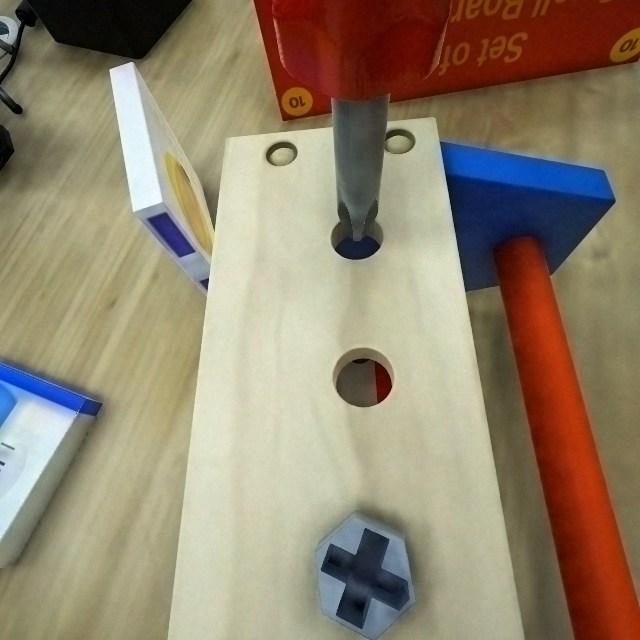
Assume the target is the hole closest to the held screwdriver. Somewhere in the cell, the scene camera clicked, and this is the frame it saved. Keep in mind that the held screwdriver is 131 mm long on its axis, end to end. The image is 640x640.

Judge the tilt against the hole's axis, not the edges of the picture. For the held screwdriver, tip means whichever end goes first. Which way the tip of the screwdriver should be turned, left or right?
It should be turned to the right.

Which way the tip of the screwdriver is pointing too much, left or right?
It points too much to the left.

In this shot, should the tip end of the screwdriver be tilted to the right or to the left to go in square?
It should be tilted to the right.

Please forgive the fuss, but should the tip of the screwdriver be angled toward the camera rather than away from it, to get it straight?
Yes

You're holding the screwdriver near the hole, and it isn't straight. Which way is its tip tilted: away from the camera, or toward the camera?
away

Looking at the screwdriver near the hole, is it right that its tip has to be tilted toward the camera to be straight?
Yes
